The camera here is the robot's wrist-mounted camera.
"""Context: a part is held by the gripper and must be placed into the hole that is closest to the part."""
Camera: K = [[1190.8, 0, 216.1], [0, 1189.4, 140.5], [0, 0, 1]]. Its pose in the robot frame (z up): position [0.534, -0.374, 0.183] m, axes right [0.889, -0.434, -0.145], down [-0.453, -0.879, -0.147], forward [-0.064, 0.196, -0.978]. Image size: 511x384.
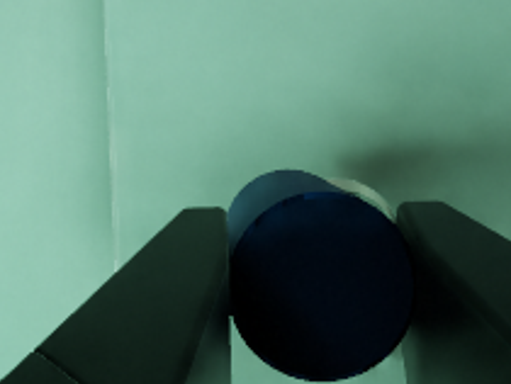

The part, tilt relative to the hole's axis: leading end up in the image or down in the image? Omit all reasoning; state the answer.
Up

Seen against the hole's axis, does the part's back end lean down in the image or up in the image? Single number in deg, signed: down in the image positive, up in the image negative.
9

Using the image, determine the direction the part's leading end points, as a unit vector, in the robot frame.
[-0.06, 0.21, -0.98]

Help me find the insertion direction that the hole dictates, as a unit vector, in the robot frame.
[0.00, 0.00, -1.00]

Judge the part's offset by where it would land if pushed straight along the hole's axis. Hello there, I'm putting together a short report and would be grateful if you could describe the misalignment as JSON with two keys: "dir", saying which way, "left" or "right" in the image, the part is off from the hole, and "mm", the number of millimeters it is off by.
{"dir": "left", "mm": 5.4}

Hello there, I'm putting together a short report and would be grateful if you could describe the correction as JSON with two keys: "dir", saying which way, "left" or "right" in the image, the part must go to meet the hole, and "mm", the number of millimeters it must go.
{"dir": "right", "mm": 5.4}

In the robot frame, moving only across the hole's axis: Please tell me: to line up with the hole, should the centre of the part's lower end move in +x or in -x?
+x
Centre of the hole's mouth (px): (336, 240)
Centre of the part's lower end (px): (288, 233)
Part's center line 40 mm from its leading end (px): (314, 273)
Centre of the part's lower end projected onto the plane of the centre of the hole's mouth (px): (297, 240)
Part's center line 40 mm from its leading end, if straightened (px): (250, 202)
